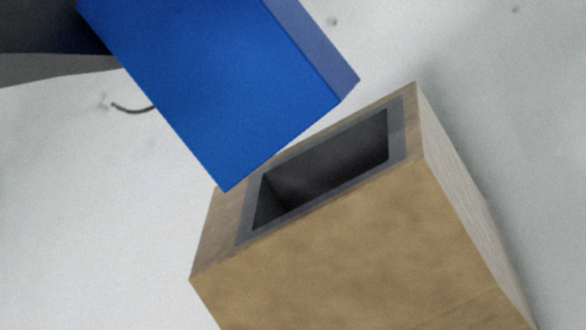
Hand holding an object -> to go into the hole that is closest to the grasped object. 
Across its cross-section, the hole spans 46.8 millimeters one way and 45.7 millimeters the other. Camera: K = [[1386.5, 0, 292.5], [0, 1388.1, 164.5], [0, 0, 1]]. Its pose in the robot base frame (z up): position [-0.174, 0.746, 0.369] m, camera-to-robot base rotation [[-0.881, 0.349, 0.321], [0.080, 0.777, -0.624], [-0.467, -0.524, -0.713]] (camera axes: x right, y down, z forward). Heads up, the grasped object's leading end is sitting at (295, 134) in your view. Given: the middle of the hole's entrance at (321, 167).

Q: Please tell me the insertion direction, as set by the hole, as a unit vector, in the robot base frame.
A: [-0.07, 0.50, -0.86]
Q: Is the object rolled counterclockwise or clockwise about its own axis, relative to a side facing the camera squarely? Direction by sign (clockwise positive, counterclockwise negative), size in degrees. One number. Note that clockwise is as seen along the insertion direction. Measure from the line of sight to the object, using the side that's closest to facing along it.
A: 14.1
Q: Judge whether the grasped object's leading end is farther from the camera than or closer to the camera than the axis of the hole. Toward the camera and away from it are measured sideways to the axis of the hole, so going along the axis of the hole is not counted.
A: farther
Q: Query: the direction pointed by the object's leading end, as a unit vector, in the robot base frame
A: [-0.26, 0.63, -0.74]
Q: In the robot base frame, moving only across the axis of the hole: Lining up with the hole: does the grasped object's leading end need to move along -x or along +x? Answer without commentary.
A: -x
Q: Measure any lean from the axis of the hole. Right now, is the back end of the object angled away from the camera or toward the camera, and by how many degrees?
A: Away from the camera, 13.4 degrees
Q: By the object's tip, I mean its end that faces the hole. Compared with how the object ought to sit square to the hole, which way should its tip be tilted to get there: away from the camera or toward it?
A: Away from the camera
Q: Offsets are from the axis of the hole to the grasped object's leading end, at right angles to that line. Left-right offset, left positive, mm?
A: 2 mm
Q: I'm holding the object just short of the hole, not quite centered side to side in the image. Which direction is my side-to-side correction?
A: Rightward.
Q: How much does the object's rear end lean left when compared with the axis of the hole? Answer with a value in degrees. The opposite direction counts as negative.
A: 7.1
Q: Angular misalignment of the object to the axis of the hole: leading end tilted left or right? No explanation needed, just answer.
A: right
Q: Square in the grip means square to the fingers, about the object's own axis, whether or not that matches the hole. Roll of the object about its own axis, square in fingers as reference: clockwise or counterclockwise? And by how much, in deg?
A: counterclockwise, 0.2°
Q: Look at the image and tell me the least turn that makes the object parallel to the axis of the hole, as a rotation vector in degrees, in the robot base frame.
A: [-10, -10, -5]
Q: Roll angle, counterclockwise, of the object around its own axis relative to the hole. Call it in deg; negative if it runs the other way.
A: -0.5
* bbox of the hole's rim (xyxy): [251, 107, 389, 231]
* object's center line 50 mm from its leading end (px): (192, 5)
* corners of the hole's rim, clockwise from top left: (262, 173), (387, 107), (389, 159), (251, 231)
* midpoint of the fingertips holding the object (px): (202, 12)
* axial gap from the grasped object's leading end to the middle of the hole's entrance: 12 mm
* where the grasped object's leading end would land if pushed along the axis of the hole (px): (314, 166)
